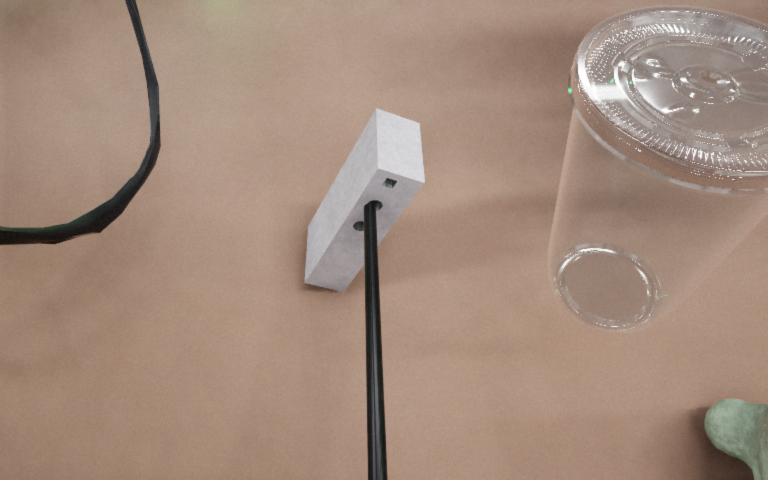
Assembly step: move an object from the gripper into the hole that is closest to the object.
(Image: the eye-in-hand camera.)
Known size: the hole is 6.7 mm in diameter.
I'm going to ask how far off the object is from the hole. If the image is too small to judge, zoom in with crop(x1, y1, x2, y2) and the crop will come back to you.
crop(340, 160, 440, 260)
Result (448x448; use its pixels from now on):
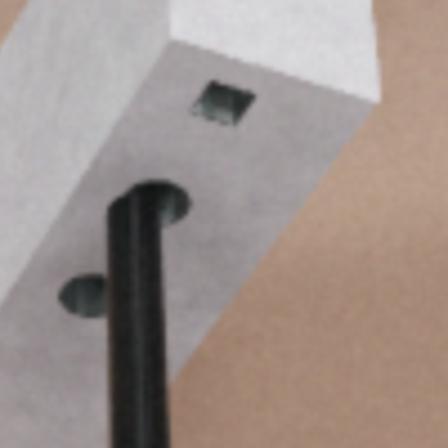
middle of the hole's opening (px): x=155, y=203
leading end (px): x=133, y=216
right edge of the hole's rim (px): x=188, y=203
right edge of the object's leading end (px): x=161, y=215
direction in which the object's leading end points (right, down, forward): [-0.04, -0.62, 0.78]
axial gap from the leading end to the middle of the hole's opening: 3.5 mm
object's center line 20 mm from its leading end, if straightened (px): x=135, y=367
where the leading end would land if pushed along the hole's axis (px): x=132, y=191

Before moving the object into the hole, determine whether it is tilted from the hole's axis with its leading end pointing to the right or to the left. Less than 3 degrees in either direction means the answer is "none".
none

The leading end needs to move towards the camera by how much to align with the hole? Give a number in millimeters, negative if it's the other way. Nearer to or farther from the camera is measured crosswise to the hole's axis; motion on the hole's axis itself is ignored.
-2.0

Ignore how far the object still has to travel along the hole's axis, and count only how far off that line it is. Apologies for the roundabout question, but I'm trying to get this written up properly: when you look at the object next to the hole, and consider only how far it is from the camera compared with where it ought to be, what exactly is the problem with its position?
It's too close to the camera

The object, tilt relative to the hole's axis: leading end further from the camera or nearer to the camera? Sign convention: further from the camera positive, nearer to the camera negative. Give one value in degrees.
13.3

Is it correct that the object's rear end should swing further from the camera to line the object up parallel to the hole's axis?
yes
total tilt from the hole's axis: 13.3 degrees
